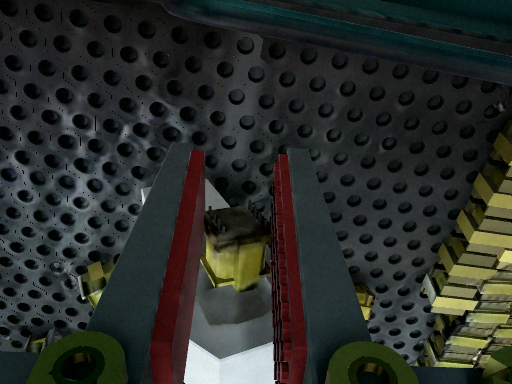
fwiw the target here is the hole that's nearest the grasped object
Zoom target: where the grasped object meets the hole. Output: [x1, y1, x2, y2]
[150, 140, 380, 370]
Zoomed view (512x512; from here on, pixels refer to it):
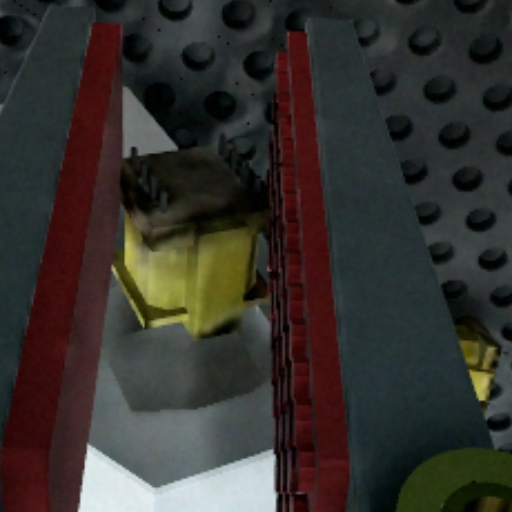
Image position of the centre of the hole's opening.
(185, 333)
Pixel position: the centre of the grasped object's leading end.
(188, 290)
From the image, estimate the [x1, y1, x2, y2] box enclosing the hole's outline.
[86, 266, 287, 411]
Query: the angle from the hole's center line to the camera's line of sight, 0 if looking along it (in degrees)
44°
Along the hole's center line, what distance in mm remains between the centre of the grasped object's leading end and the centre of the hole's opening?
12.3 mm
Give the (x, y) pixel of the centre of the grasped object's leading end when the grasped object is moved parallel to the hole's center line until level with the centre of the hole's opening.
(186, 366)
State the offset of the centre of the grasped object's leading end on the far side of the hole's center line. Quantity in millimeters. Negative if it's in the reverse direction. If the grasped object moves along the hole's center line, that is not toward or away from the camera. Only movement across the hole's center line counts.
-5.4
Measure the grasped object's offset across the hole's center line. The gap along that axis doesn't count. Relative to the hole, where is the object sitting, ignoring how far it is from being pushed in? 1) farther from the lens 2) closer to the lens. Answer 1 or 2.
2
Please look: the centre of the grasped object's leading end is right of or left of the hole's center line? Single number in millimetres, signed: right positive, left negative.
0.2
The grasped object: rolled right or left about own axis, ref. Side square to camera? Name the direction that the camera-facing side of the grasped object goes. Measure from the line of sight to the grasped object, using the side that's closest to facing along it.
right
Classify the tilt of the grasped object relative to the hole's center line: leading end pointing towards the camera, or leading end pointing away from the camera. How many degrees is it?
towards, 8°
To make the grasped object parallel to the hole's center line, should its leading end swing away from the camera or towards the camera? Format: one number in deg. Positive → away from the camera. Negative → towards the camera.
8
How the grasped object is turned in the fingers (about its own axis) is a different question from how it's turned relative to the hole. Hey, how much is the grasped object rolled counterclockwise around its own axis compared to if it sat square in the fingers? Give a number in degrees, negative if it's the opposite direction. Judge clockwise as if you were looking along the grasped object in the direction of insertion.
22
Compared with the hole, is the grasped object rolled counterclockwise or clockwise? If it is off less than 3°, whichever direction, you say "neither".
neither
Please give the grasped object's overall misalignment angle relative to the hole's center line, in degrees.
8°
